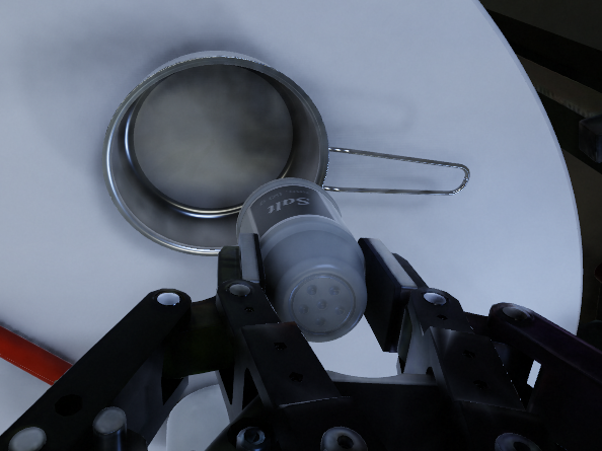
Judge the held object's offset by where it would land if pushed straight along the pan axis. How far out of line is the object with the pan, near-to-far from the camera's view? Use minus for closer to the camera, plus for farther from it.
+28 mm

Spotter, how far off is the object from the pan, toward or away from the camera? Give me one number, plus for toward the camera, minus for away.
-28 mm

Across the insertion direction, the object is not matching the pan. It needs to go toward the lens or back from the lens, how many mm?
Toward the lens, 28 mm.

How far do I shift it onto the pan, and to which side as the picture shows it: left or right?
25 mm to the left

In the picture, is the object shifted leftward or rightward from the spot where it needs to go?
It's shifted rightward.

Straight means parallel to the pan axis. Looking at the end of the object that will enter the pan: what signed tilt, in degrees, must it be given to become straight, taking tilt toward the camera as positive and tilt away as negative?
19°
